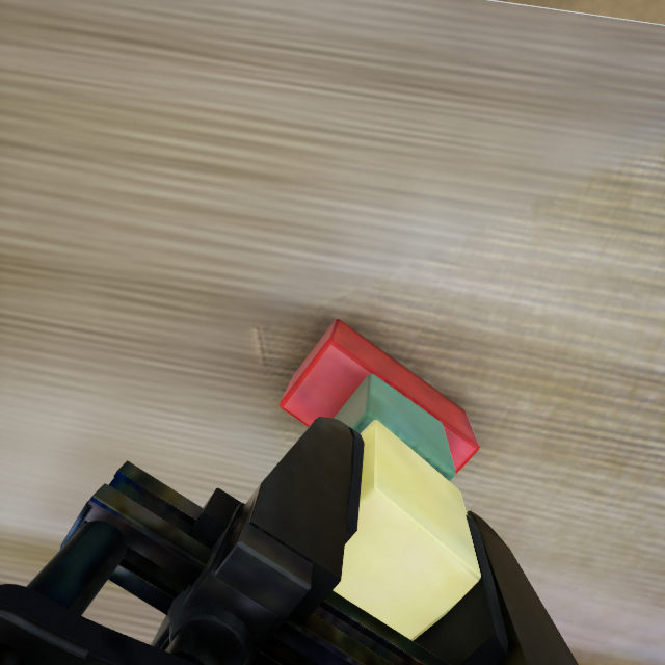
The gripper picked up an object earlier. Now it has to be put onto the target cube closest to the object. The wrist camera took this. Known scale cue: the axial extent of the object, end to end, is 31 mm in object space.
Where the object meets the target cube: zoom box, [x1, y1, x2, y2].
[270, 350, 520, 600]
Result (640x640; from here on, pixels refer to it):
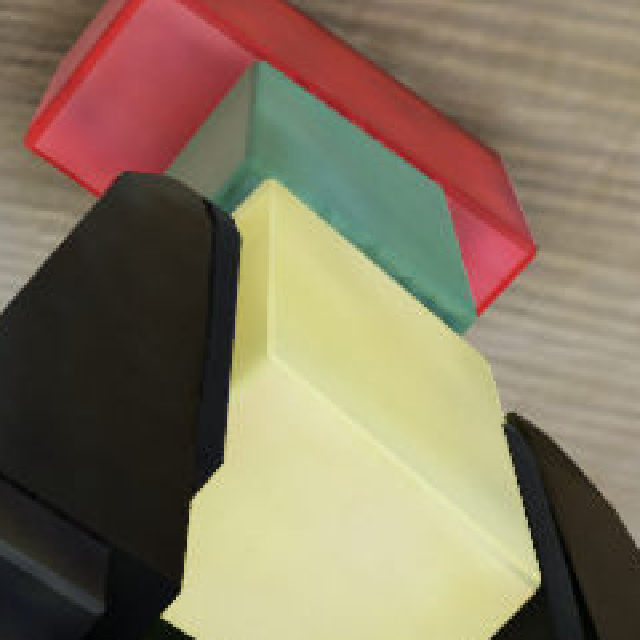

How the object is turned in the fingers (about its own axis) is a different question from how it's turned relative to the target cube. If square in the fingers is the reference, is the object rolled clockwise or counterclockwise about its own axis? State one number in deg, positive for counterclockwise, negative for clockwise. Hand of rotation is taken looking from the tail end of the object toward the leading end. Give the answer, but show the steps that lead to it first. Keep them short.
Across its leading end, its midline runs from x=170, y=271 to x=387, y=452
Square in the fingers, that would run from x=159, y=283 to x=399, y=440
So it's rolled about 7° clockwise
Answer: -7

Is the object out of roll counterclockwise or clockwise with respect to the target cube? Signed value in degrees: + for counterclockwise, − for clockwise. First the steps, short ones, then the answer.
Across its leading end, its midline runs from x=170, y=271 to x=387, y=452
Matched to the target cube, that would run from x=161, y=280 to x=396, y=443
So it's rolled about 6° clockwise
Answer: -6

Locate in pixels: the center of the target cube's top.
x=280, y=340

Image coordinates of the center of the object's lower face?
x=280, y=362

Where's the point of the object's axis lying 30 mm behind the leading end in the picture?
x=279, y=588

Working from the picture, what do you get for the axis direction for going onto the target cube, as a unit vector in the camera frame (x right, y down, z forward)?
[0.10, -0.26, 0.96]

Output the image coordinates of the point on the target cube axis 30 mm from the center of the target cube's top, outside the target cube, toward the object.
x=278, y=550

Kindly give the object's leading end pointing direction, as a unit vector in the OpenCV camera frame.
[0.09, -0.25, 0.96]

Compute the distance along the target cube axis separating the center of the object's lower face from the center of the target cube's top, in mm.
5.2 mm

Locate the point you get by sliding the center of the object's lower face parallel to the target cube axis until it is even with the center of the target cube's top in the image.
x=280, y=333

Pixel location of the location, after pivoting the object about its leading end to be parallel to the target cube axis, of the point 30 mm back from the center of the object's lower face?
x=278, y=590
